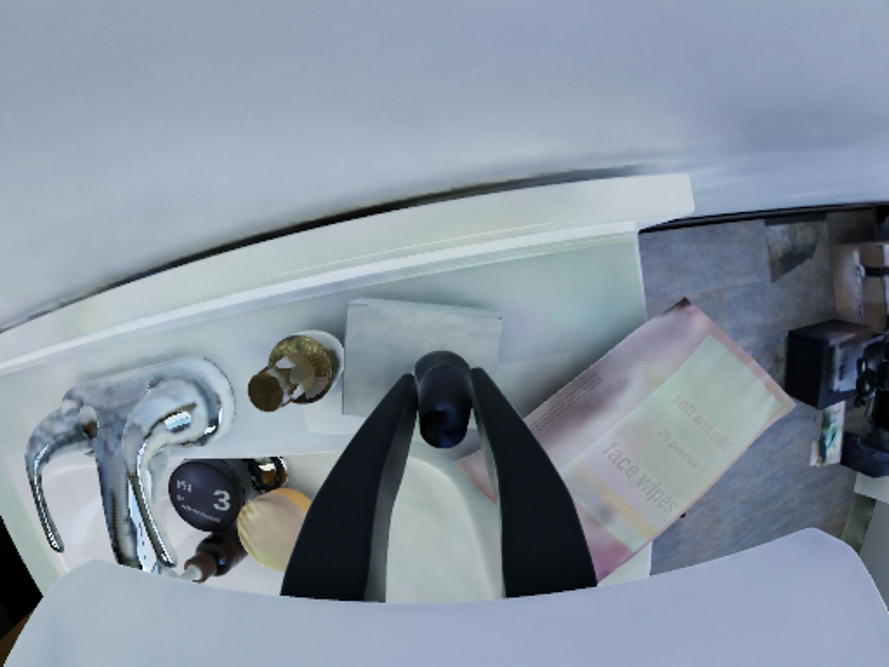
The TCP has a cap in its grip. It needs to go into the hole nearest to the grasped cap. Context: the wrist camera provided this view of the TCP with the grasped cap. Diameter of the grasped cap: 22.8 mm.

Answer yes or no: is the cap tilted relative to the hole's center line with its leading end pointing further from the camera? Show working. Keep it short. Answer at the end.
Leading end at (446, 389)
30 mm back along its center line: (443, 422)
If it were straight, that would be at (444, 413)
The difference has a component of 9.1 px further from the camera
At about 2.63 px/mm, that's 9.1 / 2.63 = 3.5 mm
Its rear end leans asin(3.5 / 30) = 7° that way, so its leading end points nearer to the camera
=> No

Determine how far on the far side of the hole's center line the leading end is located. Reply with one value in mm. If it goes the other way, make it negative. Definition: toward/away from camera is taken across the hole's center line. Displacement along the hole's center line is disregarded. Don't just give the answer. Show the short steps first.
Leading end at (446, 389), hole at (441, 381)
Gap along the axis ≈ 5.6 mm
Pushed straight in, it lands at (446, 386)
Its miss has a component of 4.2 px further from the camera
Scale that way ≈ 2.23 px/mm
Offset = 4.2 / 2.23 = 1.9 mm
=> 1.9
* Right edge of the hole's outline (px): (473, 383)
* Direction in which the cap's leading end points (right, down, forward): [0.04, -0.27, 0.96]
